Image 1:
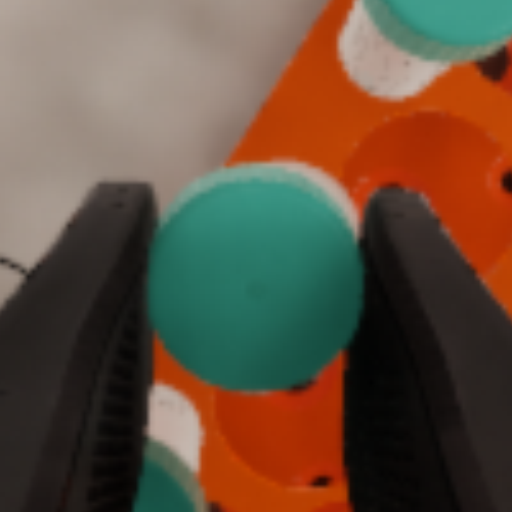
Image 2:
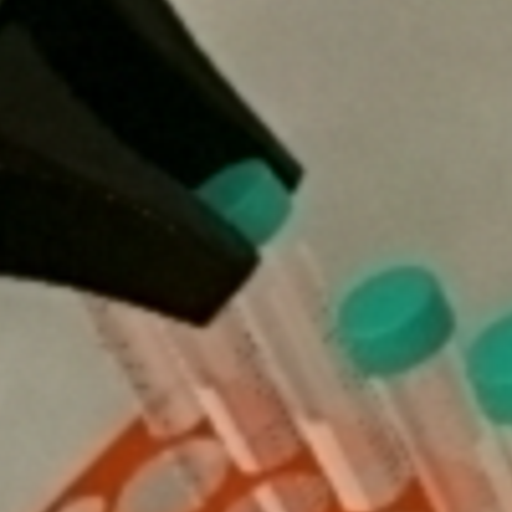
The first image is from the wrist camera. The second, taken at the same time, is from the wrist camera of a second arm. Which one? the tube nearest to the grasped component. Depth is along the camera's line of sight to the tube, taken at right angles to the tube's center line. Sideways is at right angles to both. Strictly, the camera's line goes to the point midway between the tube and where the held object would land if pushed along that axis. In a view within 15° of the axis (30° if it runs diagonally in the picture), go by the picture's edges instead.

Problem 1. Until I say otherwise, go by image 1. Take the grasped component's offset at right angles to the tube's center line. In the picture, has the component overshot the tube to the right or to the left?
It has overshot to the left.

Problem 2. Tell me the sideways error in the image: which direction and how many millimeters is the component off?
Left, 3 mm

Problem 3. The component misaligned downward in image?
Yes

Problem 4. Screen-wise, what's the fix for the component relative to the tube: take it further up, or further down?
Take it further up on the screen.

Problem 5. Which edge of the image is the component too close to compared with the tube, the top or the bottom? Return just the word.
bottom

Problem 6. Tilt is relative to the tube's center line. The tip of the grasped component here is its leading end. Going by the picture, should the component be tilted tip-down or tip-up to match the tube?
tip-down

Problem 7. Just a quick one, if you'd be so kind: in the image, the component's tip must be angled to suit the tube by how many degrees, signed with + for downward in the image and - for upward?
+9°
